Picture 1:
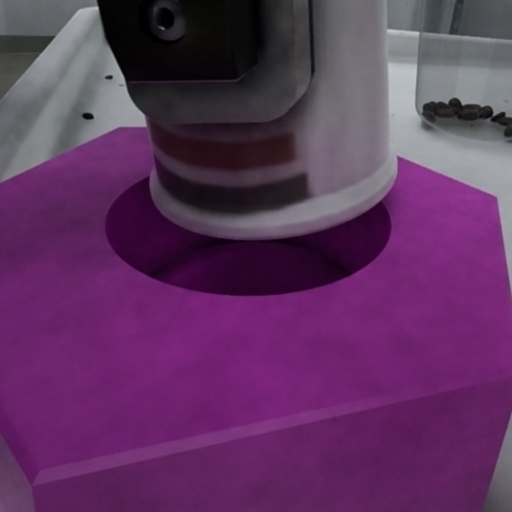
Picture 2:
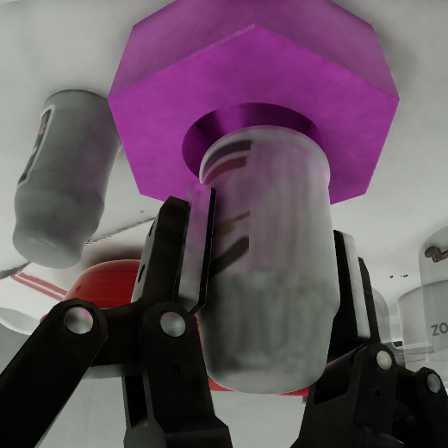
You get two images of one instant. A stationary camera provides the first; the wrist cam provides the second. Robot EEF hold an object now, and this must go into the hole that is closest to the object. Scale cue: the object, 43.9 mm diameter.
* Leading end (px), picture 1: [279, 173]
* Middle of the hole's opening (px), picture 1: [257, 210]
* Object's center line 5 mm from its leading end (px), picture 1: [277, 149]
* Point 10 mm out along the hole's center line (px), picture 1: [260, 159]
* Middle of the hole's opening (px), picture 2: [253, 154]
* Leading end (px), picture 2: [264, 174]
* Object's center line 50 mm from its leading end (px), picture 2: [265, 307]
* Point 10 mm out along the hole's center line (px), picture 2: [253, 178]
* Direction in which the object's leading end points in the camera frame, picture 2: [0.03, -0.64, 0.77]
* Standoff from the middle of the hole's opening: 5 mm
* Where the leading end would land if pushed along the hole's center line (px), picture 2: [264, 162]
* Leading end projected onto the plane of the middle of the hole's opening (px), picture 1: [277, 199]

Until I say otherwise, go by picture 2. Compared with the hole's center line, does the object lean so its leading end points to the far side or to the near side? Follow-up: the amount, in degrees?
Far side, 9°

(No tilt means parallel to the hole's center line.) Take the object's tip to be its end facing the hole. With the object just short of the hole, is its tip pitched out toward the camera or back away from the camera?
Back away from the camera

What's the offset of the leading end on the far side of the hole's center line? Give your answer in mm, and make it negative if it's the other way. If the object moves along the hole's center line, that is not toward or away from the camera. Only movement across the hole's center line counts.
4

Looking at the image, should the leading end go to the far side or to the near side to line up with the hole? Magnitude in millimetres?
Near side, 4 mm

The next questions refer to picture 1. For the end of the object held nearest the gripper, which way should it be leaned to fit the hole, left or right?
right

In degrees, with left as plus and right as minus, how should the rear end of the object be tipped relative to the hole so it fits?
-8°
